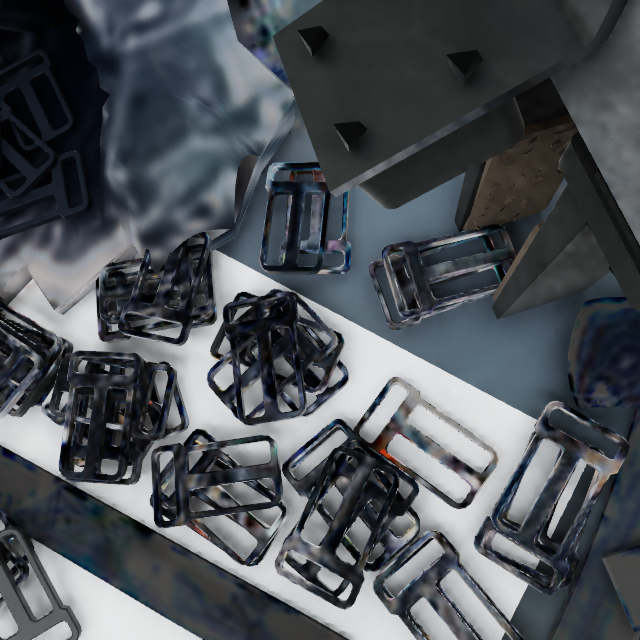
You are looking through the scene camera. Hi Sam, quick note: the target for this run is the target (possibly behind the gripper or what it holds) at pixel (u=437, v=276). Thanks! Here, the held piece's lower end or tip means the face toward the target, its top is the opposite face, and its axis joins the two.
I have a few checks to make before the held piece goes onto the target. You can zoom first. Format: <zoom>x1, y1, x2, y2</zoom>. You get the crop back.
<zoom>280, 90, 610, 420</zoom>
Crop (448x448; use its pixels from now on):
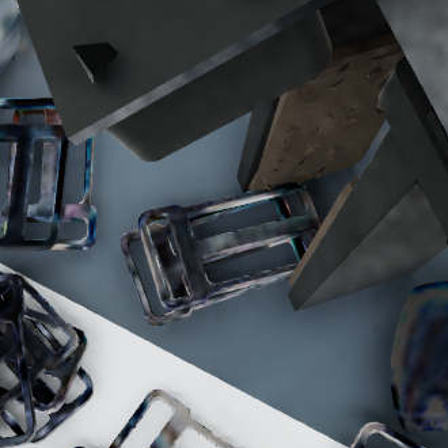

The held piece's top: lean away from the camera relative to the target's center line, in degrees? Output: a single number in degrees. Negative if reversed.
2

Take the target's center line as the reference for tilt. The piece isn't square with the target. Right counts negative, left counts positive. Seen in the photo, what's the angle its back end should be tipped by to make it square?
5°

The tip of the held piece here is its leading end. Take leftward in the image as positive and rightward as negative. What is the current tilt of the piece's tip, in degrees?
5°

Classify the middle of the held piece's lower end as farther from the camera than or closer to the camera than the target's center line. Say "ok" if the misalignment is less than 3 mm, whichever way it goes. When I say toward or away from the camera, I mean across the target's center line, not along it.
ok

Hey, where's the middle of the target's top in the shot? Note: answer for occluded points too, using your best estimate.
[214, 253]

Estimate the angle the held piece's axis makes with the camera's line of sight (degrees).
24 degrees

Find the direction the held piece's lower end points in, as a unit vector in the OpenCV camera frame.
[0.07, 0.30, 0.95]

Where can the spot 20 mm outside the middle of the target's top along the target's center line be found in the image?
[217, 215]

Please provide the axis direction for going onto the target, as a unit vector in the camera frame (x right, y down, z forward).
[0.15, 0.29, 0.95]

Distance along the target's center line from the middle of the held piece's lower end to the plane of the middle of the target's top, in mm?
2.0 mm

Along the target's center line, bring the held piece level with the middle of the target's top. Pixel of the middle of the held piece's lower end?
[232, 247]

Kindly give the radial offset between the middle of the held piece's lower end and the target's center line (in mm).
4.0 mm
